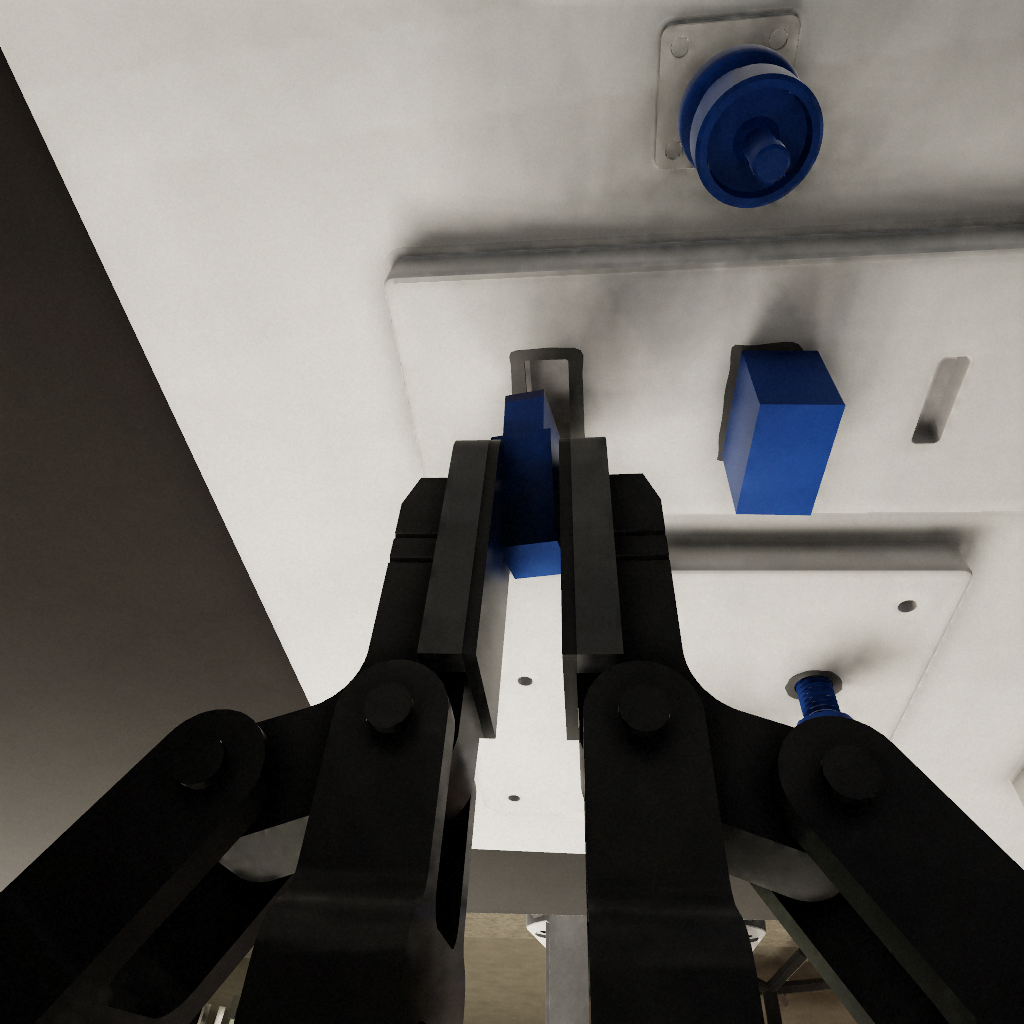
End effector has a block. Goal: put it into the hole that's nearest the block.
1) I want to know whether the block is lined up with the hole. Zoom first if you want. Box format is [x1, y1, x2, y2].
[350, 290, 690, 630]
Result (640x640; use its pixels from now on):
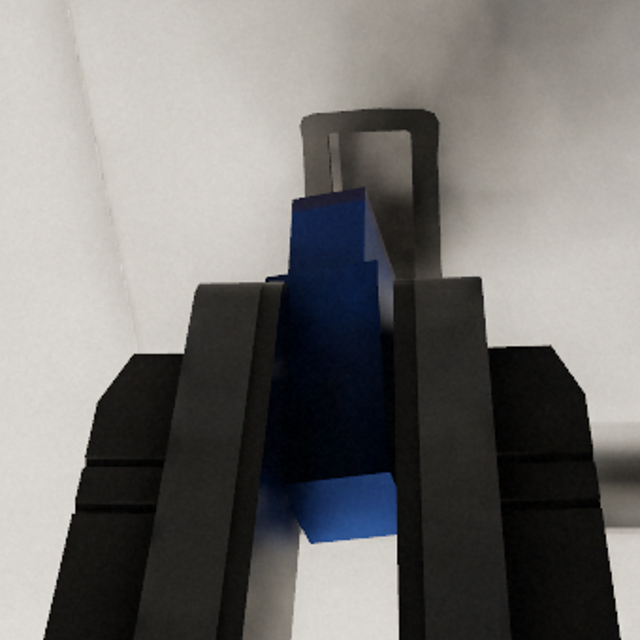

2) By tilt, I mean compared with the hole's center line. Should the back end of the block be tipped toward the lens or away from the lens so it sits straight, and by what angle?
Toward the lens, 14°

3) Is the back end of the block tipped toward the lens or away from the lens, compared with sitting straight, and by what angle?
Away from the lens, 14°

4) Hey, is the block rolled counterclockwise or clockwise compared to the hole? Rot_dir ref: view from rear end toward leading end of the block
counterclockwise

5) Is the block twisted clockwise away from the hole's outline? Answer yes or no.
No

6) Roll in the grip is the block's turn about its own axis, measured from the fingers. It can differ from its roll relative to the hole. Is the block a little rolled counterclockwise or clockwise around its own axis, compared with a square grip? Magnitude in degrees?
counterclockwise, 11 deg
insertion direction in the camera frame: [0.08, -0.66, 0.75]
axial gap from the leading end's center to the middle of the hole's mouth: 0.56 cm

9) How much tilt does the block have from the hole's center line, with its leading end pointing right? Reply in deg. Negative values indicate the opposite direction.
-3

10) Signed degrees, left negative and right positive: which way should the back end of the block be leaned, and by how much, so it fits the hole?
-3°
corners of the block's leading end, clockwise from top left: [291, 199], [365, 186], [409, 317], [343, 327]
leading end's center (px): [353, 261]

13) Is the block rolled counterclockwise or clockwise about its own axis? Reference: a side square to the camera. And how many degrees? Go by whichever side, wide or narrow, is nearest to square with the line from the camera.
counterclockwise, 15 deg
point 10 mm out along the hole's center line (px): [369, 288]
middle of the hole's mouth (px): [374, 224]
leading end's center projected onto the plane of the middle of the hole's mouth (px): [356, 226]
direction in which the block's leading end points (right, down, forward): [0.04, -0.82, 0.57]
